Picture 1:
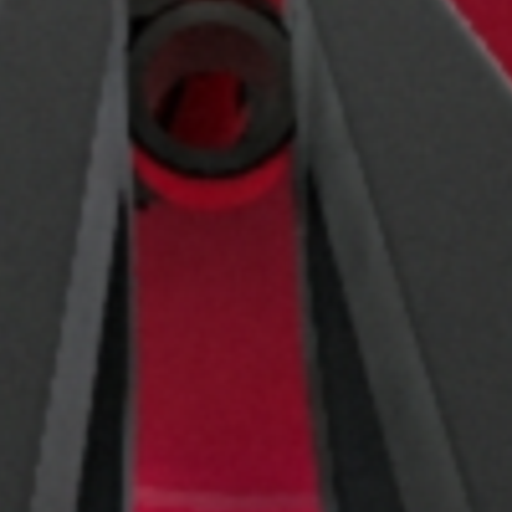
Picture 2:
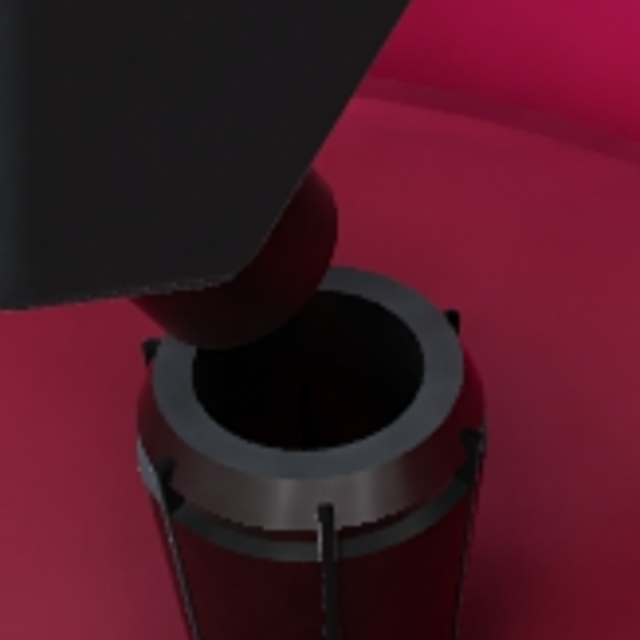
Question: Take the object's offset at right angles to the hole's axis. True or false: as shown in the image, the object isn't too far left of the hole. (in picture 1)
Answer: True

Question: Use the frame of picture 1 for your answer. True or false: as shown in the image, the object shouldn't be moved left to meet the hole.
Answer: False

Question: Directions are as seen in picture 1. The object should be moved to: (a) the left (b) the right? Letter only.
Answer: a

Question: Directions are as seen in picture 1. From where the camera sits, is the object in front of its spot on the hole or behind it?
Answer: in front

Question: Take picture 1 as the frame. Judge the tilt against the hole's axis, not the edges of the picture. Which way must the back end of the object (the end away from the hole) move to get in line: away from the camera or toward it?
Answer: Away from the camera

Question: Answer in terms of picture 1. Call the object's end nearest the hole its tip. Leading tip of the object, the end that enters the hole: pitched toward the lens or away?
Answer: Away

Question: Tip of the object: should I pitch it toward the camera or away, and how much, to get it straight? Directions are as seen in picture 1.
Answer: Toward, 30°
